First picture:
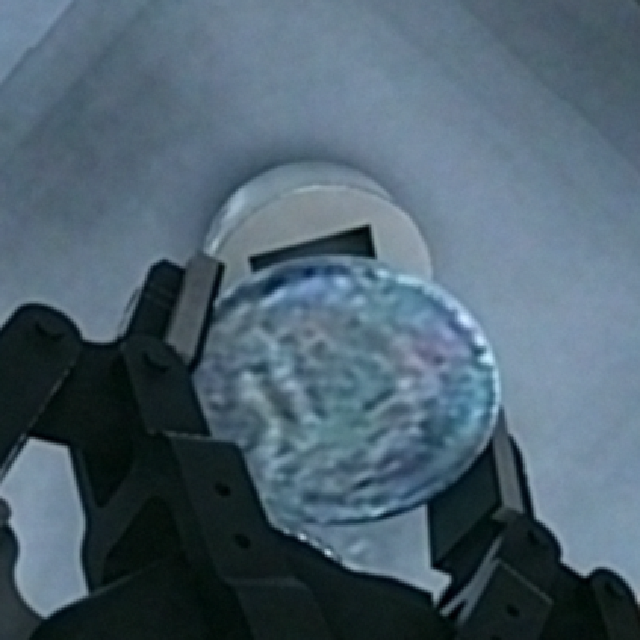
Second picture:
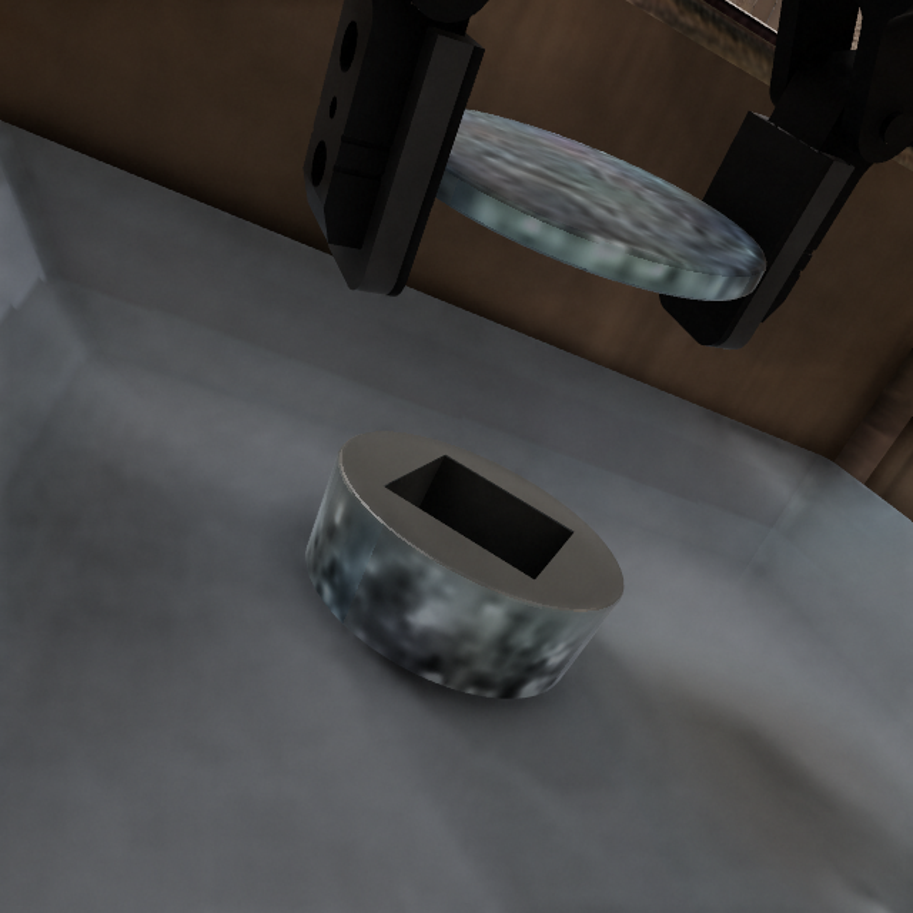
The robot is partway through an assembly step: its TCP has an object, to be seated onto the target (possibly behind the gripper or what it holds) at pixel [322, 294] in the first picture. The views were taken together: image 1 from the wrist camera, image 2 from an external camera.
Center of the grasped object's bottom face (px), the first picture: (336, 395)
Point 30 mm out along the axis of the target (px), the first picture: (347, 354)
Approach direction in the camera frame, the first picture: [-0.20, -0.28, 0.94]
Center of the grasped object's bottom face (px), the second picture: (573, 208)
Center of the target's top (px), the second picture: (485, 510)
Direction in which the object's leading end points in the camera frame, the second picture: [-0.32, 0.80, 0.51]
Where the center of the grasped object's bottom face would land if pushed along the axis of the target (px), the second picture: (431, 493)
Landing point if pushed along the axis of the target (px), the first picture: (288, 269)
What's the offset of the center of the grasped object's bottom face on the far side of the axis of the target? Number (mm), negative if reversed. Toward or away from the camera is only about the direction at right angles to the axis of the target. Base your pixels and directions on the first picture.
-10.2
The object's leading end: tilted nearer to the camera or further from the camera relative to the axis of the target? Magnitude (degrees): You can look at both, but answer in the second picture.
12 degrees further
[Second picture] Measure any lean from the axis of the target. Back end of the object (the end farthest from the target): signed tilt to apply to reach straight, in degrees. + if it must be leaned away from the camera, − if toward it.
12°
